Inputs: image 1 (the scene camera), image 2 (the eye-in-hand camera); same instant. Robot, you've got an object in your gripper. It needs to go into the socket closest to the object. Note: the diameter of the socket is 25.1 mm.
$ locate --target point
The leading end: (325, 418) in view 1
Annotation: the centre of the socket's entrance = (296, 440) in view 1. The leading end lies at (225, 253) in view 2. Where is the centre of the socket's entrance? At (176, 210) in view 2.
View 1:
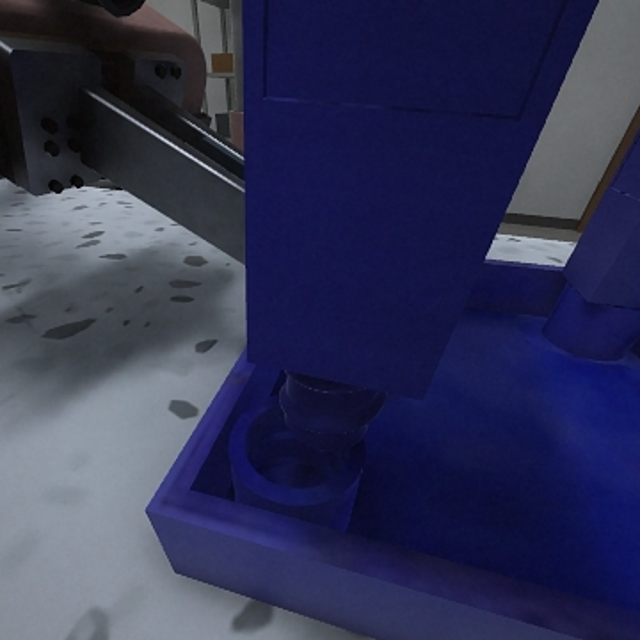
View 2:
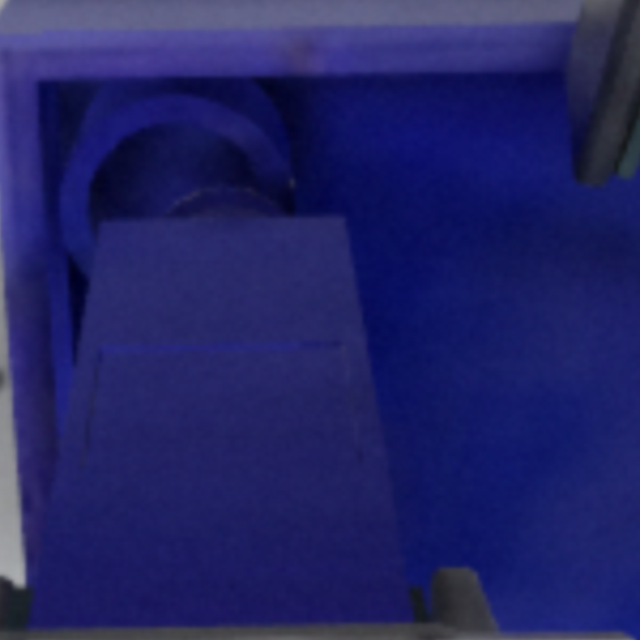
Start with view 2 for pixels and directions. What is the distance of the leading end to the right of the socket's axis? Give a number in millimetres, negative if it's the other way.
+7.1
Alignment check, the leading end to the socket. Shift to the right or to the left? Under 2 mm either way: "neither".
Left
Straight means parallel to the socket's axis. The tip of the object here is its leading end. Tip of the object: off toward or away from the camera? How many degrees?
Toward, 3°
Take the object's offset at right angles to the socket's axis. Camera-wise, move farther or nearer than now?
Nearer
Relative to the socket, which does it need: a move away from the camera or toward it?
toward
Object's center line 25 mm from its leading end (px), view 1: (342, 335)
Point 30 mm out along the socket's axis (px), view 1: (301, 337)
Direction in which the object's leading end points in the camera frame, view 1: [-0.06, 0.79, 0.62]
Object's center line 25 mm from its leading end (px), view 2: (225, 328)
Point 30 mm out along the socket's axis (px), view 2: (168, 284)
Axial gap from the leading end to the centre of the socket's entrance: 2.4 mm
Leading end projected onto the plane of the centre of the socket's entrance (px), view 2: (225, 248)
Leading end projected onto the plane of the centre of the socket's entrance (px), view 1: (324, 424)
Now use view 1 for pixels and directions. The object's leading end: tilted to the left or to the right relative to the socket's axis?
Left
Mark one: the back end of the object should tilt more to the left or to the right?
left
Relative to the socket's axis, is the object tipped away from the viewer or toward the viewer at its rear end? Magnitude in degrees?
0°
